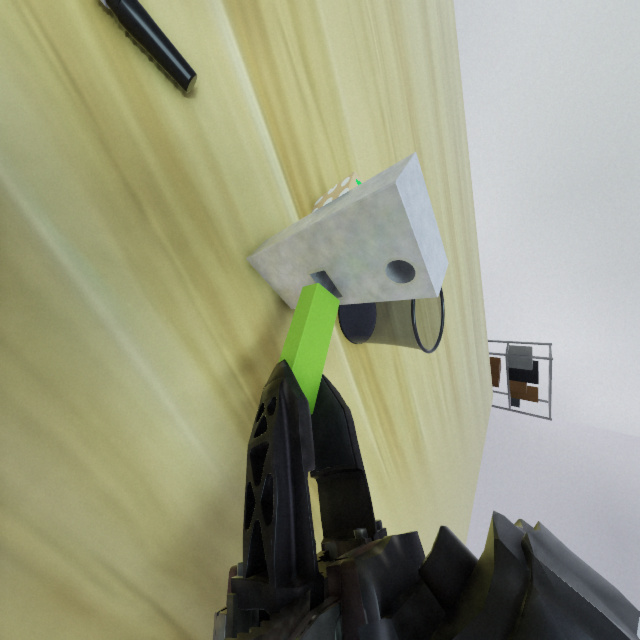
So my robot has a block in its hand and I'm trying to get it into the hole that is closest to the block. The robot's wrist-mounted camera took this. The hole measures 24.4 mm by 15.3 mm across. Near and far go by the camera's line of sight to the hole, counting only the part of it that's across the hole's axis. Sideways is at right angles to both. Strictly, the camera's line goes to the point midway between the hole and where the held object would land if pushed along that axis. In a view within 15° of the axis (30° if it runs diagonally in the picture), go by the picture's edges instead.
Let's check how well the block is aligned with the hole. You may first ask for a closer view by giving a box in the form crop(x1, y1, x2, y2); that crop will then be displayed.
crop(200, 220, 390, 410)
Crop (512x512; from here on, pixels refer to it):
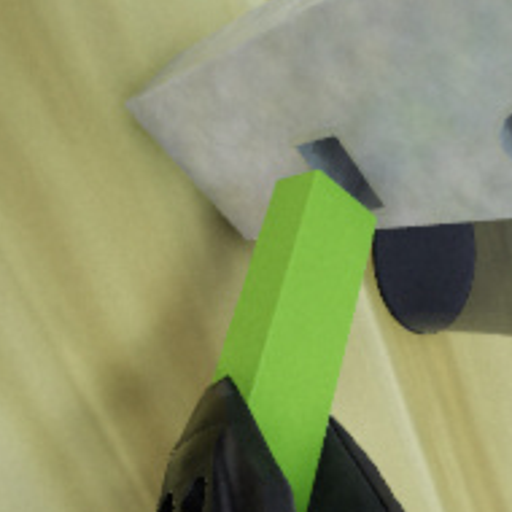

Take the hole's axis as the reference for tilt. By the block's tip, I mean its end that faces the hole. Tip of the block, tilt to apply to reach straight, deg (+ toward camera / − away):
-5°

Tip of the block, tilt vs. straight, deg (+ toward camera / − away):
5°

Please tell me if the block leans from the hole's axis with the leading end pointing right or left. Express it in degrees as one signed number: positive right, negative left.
-17

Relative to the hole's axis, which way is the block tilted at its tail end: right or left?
right

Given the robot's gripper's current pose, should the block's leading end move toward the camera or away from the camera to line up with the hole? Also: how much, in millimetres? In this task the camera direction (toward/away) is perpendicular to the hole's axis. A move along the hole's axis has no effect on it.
away, 5 mm

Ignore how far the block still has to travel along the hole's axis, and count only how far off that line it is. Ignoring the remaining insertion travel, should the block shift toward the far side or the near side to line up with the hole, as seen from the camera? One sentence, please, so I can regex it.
It should shift toward the far side.

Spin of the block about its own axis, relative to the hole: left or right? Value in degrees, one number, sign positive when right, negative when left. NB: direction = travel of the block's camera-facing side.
+1

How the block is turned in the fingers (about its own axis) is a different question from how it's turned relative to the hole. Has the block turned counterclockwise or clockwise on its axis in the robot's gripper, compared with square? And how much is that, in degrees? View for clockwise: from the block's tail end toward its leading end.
clockwise, 1°

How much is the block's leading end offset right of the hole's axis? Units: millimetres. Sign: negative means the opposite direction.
+1

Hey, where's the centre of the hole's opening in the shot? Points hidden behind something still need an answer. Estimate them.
[340, 176]

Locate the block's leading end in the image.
[328, 198]

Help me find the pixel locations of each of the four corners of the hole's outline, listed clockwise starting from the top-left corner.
[294, 146], [335, 135], [385, 207], [344, 212]

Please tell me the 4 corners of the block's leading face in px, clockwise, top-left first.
[275, 178], [318, 167], [378, 217], [336, 223]

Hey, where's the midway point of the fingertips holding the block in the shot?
[270, 395]

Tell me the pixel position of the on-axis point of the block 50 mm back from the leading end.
[272, 397]

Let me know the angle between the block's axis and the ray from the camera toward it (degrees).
63°

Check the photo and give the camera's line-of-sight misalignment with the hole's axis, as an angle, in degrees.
54°

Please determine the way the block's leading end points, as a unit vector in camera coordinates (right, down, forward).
[0.24, -0.91, 0.35]

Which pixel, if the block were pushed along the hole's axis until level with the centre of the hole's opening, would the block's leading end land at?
[347, 169]
